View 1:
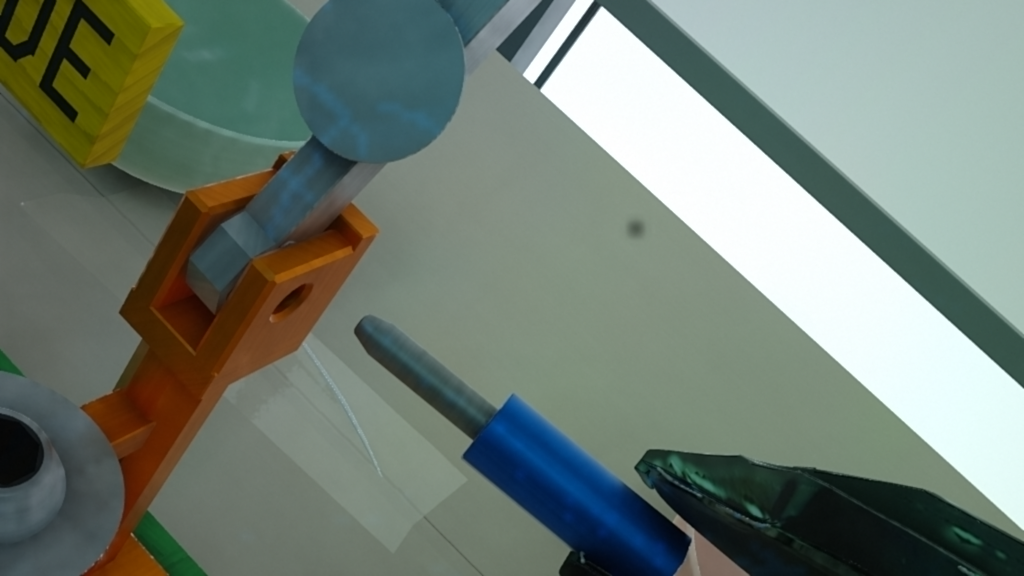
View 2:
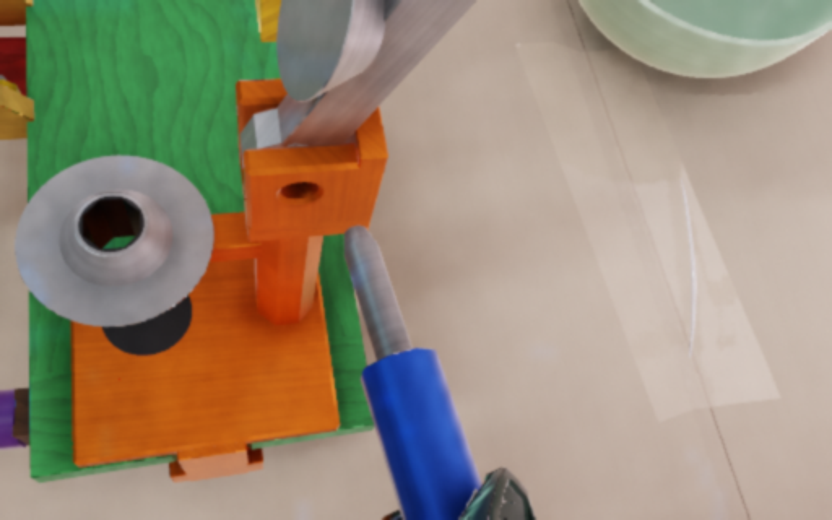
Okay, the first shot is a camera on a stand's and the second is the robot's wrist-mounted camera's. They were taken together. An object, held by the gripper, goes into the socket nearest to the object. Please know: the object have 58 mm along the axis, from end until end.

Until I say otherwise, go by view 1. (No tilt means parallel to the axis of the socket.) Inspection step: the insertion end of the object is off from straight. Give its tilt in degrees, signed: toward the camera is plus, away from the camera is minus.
3.7°
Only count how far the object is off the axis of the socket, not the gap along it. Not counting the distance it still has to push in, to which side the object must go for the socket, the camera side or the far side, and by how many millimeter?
To the camera side, 6.5 mm.
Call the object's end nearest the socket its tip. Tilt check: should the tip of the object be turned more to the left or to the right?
right
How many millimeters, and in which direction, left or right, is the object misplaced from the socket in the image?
5.1 mm, right
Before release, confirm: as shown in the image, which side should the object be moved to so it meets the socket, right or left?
Left
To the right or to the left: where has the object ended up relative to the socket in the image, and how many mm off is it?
To the right, 5.1 mm
